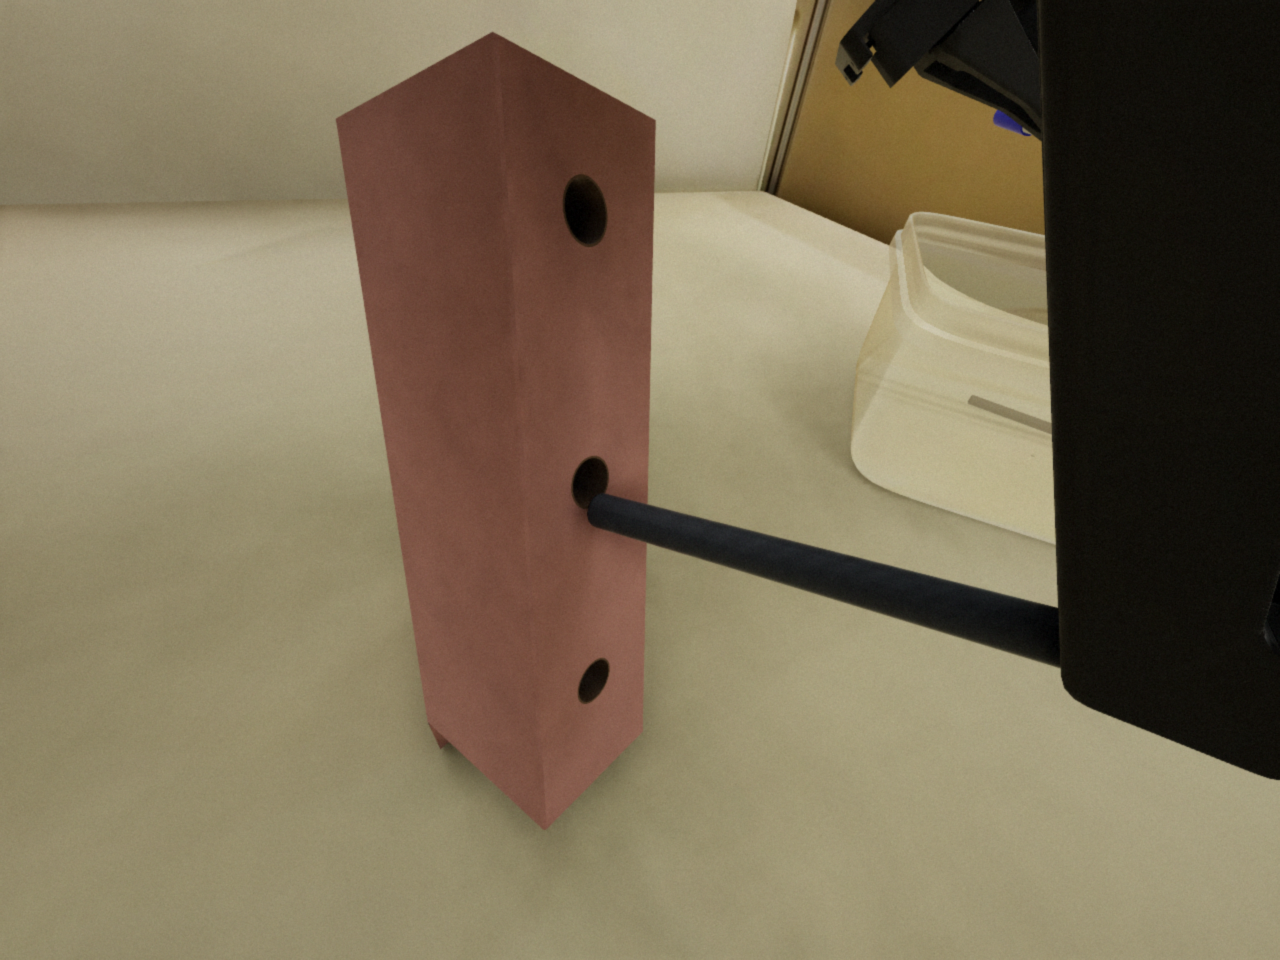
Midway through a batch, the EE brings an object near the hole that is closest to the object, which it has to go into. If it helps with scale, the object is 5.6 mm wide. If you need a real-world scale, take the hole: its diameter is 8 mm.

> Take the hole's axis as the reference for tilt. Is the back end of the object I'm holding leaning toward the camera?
No.
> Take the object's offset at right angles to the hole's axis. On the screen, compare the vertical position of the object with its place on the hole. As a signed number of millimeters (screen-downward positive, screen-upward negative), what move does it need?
-3.8 mm
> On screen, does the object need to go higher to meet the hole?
Yes
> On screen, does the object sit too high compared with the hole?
No
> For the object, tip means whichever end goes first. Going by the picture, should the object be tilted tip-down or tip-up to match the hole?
tip-up
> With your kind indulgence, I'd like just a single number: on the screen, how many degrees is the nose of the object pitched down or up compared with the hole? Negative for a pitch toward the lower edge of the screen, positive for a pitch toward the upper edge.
-2°
